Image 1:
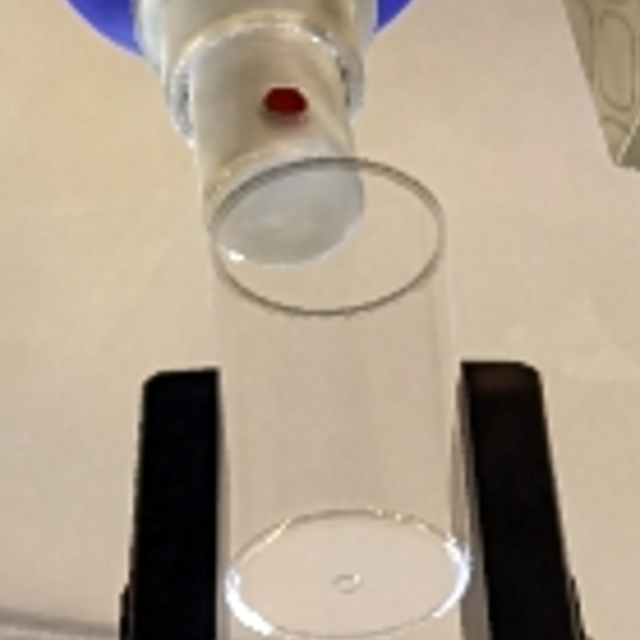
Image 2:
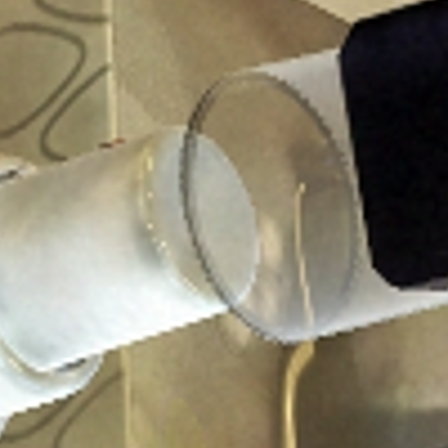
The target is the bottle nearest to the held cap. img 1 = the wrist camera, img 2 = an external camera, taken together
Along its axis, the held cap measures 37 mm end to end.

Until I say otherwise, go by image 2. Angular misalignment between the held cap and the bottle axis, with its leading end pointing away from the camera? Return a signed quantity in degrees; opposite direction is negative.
5

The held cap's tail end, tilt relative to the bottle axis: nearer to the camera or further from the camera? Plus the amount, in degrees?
5 deg nearer

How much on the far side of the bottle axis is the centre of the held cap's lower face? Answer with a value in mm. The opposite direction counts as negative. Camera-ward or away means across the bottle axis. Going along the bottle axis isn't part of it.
4

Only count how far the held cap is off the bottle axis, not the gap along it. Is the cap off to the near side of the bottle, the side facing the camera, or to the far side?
far

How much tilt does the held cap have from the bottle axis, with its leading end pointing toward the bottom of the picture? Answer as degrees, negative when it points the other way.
-5

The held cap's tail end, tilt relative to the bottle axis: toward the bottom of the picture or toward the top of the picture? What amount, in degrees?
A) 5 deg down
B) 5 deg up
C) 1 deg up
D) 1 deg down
A
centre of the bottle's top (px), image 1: [284, 212]
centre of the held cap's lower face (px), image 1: [328, 239]
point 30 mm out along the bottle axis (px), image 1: [313, 453]
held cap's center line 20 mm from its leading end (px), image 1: [337, 412]
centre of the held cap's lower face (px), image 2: [269, 206]
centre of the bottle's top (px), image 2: [204, 215]
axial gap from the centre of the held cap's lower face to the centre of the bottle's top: 4 mm
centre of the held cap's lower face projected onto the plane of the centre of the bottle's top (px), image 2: [232, 219]
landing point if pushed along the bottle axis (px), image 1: [324, 212]
